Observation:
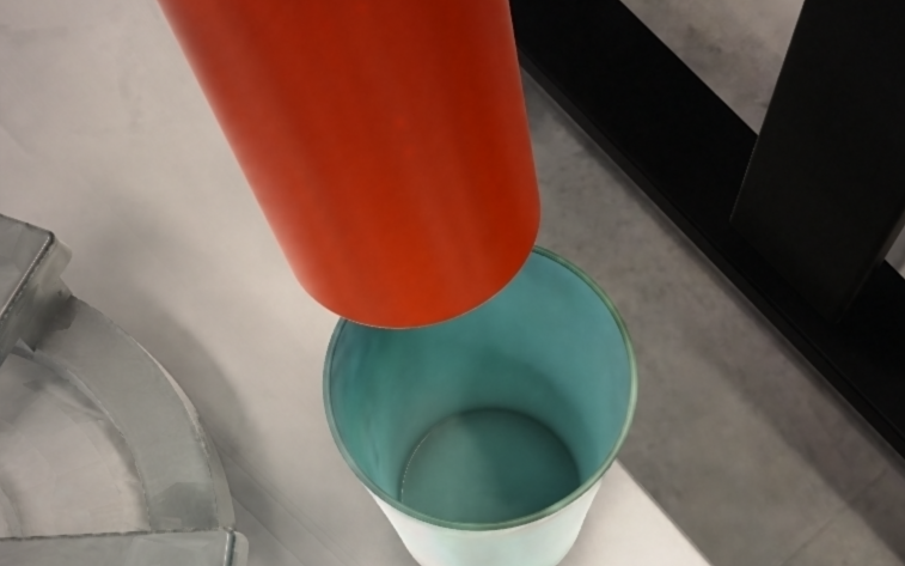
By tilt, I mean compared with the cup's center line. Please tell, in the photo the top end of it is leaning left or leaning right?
left
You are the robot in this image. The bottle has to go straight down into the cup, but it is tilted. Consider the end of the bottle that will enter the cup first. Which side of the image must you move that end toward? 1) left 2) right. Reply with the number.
1
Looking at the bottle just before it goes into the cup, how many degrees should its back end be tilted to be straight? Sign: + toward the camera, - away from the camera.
+9°
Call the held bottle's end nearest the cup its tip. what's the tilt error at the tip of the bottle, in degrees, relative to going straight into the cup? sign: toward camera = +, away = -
+9°
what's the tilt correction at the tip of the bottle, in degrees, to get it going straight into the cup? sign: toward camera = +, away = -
-9°
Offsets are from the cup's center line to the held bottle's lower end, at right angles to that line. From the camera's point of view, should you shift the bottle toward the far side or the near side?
The near side
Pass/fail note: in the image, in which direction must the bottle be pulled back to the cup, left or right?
Right
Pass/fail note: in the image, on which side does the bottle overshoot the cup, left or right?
Left
